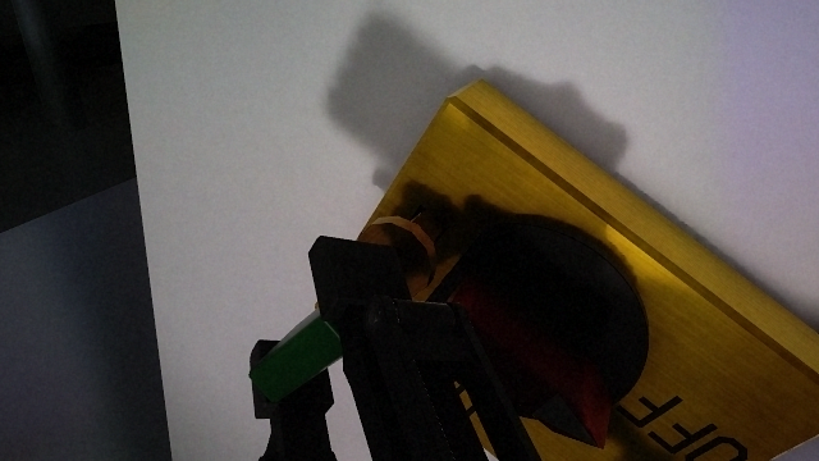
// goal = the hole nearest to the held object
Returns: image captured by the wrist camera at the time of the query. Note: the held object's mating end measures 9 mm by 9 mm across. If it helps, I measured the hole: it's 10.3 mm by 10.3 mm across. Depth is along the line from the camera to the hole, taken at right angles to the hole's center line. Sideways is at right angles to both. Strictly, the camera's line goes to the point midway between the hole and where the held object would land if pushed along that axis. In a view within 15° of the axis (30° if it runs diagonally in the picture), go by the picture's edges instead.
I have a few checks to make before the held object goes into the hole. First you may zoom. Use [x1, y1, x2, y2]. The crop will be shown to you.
[350, 150, 480, 280]
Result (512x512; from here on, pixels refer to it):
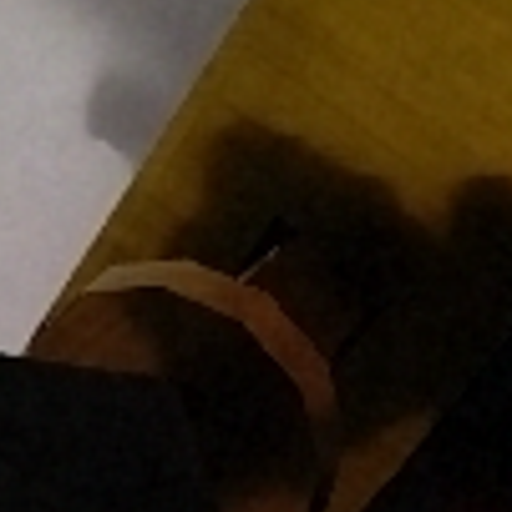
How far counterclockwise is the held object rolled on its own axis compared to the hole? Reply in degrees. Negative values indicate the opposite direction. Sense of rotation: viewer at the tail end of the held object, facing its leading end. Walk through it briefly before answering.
Across its leading end, its midline runs from (275, 252) to (339, 324)
Matched to the hole, that would run from (269, 258) to (345, 318)
So it's rolled about 13° clockwise
So: -13
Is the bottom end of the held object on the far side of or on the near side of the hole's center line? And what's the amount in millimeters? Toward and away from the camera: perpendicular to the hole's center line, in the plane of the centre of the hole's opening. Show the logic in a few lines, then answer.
Leading end at (307, 288), hole at (297, 305)
Gap along the axis ≈ 1.8 mm
Pushed straight in, it lands at (316, 280)
Its miss has a component of 31.3 px to the near side
Scale that way ≈ 9.9 px/mm
Offset = 31.3 / 9.9 = 3.2 mm
So: Near side, 3.2 mm
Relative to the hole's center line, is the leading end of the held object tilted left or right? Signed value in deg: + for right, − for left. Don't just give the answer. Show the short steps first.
Leading end at (307, 288)
20 mm back along its center line: (205, 395)
If it were straight, that would be at (206, 394)
The difference has a component of 0.2 px left
At about 13.23 px/mm, that's 0.2 / 13.23 = 0.0 mm
Its tail end leans asin(0.0 / 20) = 0° that way
So: 0
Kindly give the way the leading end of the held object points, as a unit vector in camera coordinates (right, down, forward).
[0.41, -0.41, 0.81]
